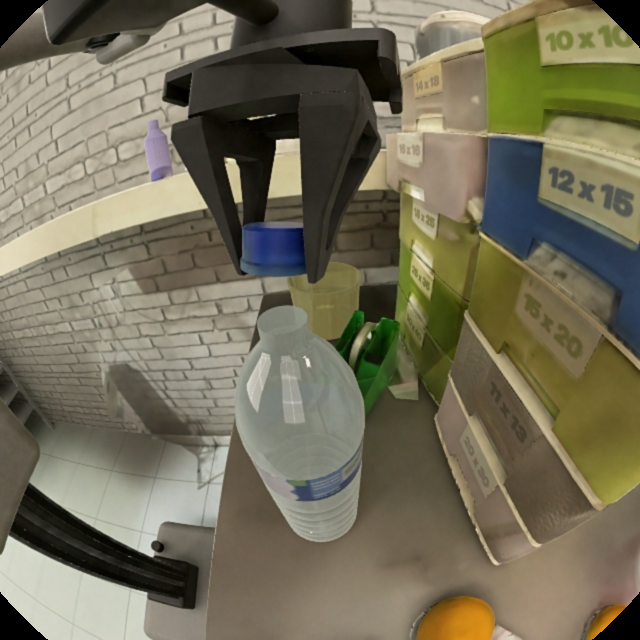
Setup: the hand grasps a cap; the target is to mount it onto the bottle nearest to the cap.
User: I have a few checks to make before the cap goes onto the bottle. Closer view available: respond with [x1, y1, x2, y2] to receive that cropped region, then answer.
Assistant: [190, 190, 380, 380]
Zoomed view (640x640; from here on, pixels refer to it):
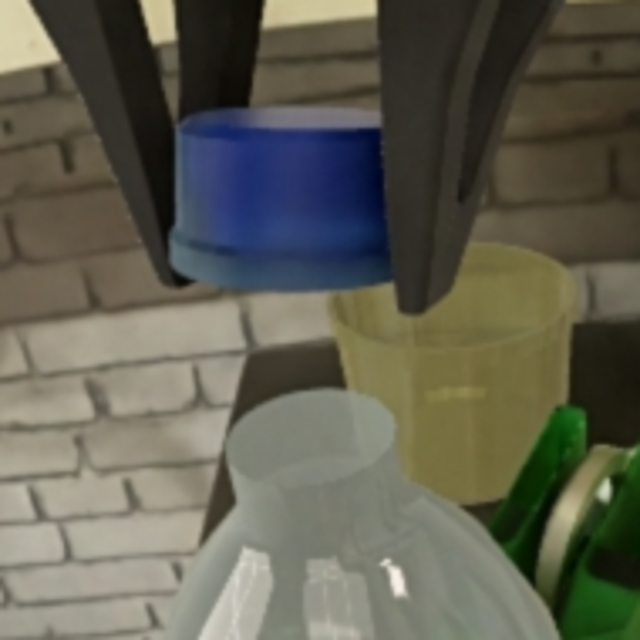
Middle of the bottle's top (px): (309, 434)
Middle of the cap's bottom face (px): (295, 257)
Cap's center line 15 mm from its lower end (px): (297, 152)
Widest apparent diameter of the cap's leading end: 251 px
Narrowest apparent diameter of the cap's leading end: 62 px
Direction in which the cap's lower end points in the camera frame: [-0.06, 0.91, 0.41]
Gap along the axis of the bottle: 26 mm
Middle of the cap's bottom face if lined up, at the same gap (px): (282, 273)
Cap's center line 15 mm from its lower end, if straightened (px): (280, 157)

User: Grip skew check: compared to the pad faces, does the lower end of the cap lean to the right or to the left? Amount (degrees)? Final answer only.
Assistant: 1° left

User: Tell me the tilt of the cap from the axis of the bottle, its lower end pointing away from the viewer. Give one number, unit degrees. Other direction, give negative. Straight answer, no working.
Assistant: -8

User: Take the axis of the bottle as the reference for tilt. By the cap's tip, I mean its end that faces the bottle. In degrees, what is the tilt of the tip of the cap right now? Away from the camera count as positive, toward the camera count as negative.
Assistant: -8°

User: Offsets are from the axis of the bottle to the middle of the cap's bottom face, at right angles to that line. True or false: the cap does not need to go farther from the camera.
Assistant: True

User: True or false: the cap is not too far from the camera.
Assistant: False
